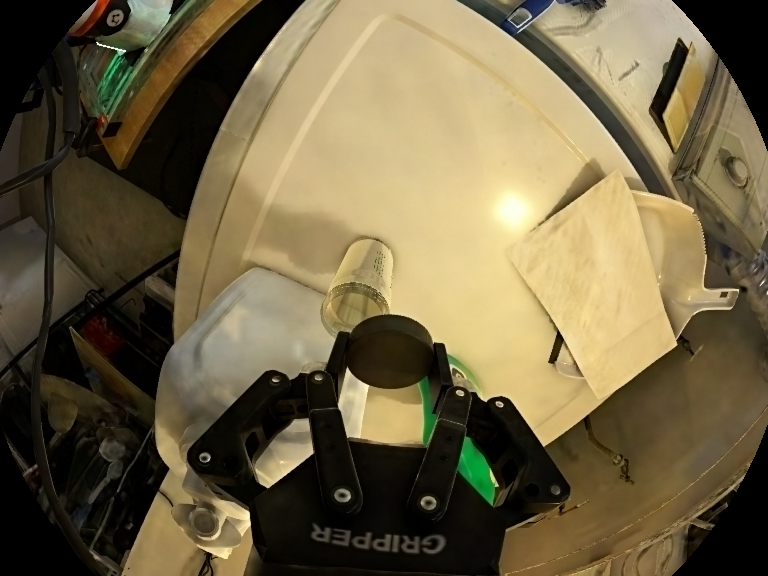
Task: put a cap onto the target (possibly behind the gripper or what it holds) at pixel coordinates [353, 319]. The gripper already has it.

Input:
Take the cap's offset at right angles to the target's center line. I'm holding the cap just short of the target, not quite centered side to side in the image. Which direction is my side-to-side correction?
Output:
Leftward.

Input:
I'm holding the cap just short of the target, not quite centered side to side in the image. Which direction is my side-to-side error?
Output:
Rightward.

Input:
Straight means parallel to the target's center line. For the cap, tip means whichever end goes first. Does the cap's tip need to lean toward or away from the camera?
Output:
It needs to lean away from the camera.

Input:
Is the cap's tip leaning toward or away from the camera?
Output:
It's leaning toward the camera.

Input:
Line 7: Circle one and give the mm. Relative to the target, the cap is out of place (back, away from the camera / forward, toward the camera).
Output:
Back, away from the camera, 2.6 mm
